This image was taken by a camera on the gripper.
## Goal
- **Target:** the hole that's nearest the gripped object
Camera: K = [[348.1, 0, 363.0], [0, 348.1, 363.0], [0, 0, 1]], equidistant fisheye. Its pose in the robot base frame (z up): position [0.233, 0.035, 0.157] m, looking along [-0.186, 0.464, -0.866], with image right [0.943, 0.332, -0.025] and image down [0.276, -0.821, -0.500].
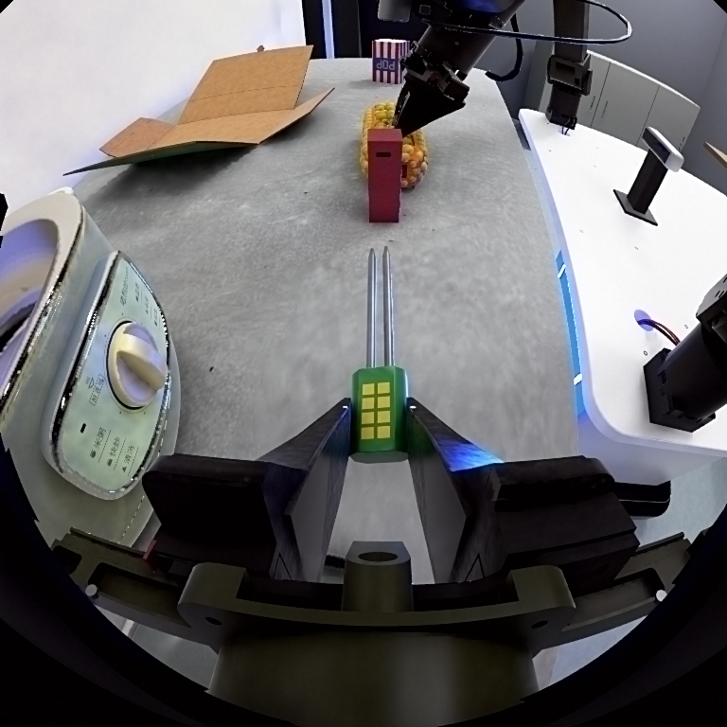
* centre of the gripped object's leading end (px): [379, 248]
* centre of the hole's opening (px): [383, 154]
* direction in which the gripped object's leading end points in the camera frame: [0.02, -0.85, 0.52]
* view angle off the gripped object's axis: 39.5°
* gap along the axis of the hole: 118.0 mm

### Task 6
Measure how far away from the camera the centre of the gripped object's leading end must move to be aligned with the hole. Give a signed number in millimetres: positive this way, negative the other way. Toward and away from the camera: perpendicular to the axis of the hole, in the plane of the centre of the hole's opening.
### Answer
-1.7

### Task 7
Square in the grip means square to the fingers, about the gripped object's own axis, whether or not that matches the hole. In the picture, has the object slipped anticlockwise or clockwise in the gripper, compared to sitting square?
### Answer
anticlockwise

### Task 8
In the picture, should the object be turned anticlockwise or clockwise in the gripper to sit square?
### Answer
clockwise

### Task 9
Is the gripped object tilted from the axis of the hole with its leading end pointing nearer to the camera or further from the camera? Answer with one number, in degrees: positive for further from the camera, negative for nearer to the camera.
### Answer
1.5

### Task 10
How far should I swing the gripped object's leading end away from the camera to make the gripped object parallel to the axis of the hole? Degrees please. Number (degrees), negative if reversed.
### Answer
-1.5

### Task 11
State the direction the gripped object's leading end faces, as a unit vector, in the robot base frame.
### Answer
[-0.31, 0.95, -0.03]

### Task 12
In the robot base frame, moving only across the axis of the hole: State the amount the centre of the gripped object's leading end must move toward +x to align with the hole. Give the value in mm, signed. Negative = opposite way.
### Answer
4.9

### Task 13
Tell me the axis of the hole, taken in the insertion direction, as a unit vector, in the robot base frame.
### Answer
[-0.32, 0.95, 0.00]

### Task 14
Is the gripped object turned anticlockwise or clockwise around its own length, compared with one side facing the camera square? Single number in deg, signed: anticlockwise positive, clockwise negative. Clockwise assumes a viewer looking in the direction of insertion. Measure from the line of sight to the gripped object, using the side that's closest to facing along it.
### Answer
11.1

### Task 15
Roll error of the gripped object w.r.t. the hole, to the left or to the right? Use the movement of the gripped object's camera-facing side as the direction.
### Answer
left

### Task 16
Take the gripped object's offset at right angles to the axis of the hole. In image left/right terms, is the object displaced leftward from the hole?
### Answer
Yes

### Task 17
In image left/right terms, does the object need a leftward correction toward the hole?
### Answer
No
